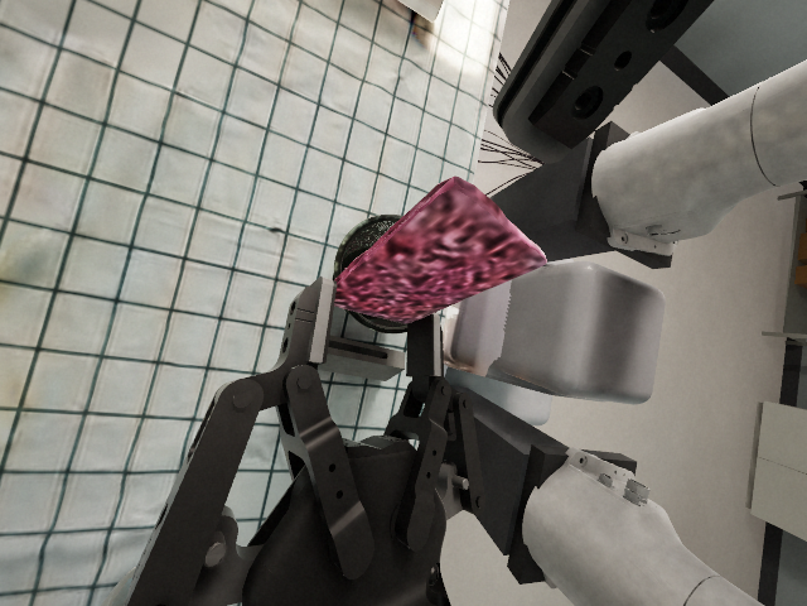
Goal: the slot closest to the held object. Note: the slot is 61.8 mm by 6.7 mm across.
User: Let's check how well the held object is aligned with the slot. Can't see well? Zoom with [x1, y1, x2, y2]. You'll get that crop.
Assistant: [110, 20, 600, 510]
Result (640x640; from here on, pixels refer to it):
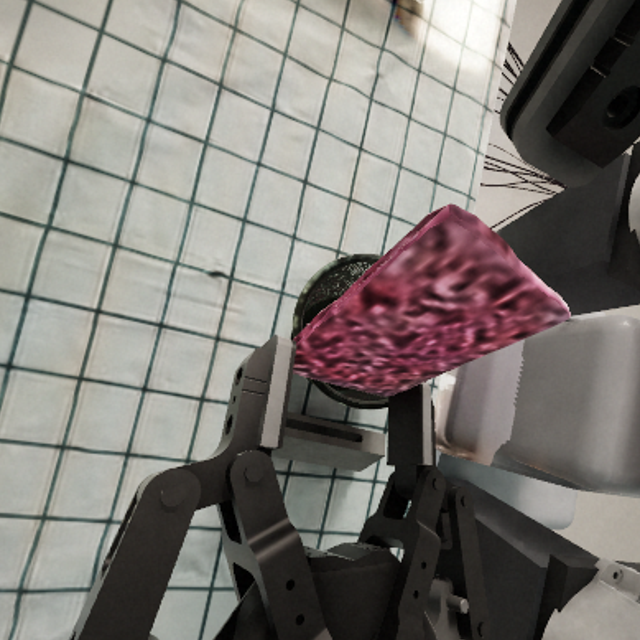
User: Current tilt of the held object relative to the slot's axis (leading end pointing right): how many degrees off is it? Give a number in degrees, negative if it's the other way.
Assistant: -10
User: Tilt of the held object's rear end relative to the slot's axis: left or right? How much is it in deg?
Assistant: Right, 10°
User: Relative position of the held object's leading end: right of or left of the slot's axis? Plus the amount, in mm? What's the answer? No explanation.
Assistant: Left, 25 mm
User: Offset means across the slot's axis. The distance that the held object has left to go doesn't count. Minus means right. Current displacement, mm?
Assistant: 25 mm
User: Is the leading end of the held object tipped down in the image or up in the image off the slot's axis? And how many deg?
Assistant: Up, 7°
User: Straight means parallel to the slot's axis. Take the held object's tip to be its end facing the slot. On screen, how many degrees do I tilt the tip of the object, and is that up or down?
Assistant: 7°, down
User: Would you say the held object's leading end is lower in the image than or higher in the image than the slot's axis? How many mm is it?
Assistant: Lower, 16 mm
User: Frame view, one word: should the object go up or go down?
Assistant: up
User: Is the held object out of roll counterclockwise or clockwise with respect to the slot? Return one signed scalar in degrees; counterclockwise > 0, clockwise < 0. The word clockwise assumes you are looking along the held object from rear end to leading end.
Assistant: 7
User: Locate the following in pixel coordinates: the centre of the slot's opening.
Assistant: (323, 430)
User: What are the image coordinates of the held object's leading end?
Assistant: (336, 381)
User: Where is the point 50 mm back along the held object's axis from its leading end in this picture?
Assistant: (413, 334)
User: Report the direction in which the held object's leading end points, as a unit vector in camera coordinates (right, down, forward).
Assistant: [-0.63, 0.34, 0.70]
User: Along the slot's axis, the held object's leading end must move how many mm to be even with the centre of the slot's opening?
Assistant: 87 mm
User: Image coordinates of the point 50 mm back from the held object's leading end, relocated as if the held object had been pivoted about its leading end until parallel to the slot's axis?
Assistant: (393, 310)
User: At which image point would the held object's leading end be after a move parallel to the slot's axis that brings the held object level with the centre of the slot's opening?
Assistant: (283, 445)
